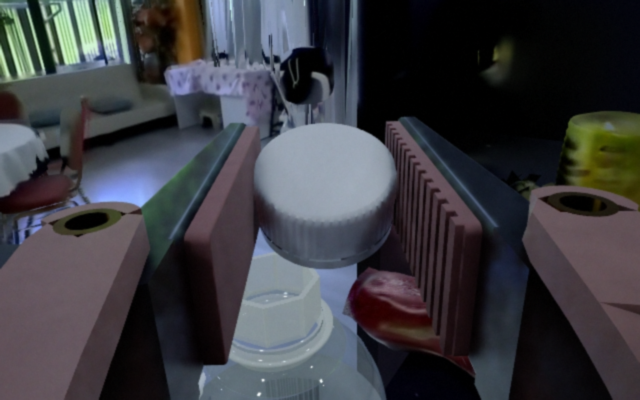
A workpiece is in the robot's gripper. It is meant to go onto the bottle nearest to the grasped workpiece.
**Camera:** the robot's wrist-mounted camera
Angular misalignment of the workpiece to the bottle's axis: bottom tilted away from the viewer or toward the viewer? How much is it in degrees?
away, 23°
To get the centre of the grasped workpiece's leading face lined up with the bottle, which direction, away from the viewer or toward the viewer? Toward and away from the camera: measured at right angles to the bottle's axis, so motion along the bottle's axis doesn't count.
away
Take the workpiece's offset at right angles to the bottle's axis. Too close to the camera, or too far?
Too close.
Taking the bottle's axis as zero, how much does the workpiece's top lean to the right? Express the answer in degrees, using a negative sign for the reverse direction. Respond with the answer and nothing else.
-1
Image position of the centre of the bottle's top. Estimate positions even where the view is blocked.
x=269, y=277
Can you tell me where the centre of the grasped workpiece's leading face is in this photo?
x=325, y=213
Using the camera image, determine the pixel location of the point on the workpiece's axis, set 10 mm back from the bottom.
x=324, y=183
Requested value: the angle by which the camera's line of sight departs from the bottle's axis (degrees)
57°
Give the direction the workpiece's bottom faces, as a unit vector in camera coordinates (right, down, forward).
[0.02, 0.67, 0.74]
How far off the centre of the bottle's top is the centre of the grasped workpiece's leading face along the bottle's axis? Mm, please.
18.7 mm
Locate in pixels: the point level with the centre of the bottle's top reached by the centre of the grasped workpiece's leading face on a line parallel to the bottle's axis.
x=327, y=282
